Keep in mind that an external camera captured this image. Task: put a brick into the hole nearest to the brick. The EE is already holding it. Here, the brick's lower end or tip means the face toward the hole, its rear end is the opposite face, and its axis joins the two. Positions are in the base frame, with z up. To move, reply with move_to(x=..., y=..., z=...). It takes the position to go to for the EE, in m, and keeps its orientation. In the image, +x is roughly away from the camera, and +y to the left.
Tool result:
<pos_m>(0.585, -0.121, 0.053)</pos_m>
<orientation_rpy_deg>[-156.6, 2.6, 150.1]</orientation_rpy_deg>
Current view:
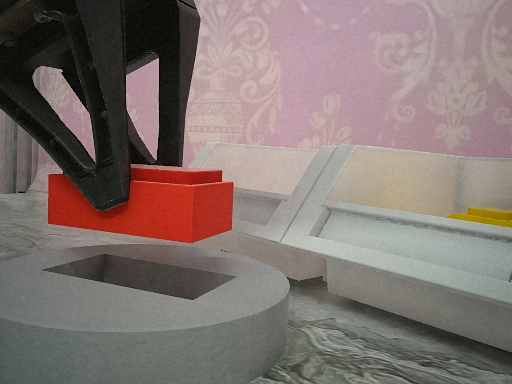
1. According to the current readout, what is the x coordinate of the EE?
0.585 m

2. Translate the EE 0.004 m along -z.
move_to(x=0.585, y=-0.121, z=0.049)
